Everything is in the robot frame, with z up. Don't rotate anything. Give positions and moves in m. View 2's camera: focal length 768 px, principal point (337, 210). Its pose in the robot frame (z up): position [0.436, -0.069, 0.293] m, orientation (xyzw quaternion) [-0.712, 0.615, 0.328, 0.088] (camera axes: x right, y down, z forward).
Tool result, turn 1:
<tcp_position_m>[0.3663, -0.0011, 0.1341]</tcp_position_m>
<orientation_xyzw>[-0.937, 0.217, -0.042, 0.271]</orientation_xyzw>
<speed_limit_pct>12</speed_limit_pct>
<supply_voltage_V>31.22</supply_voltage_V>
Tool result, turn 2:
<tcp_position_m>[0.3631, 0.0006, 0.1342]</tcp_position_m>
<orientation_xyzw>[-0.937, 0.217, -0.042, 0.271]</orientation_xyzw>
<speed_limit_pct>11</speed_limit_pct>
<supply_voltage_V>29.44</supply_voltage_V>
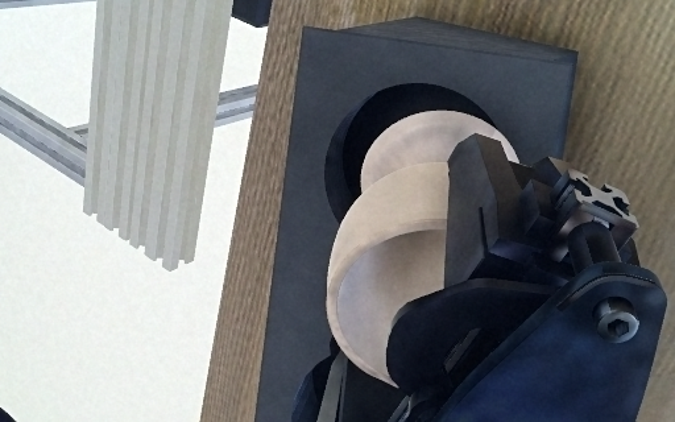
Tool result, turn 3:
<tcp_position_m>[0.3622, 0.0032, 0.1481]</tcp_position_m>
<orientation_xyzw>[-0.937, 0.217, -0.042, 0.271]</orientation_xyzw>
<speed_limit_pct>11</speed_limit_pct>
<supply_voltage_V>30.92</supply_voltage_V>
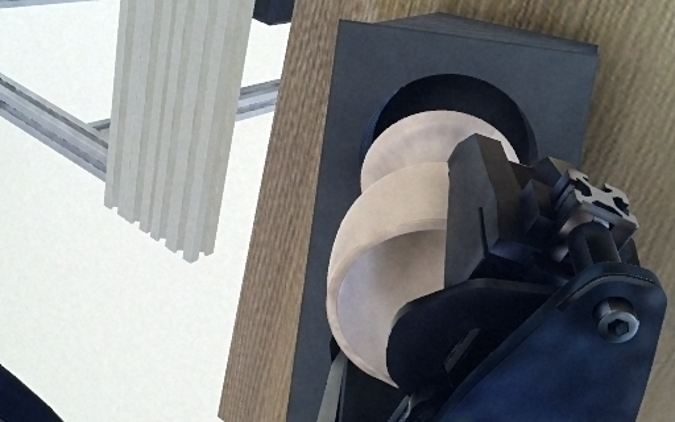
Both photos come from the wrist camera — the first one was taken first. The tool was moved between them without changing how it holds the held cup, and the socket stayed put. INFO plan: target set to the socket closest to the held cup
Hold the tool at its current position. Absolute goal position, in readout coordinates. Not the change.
[0.3622, 0.0032, 0.1481]
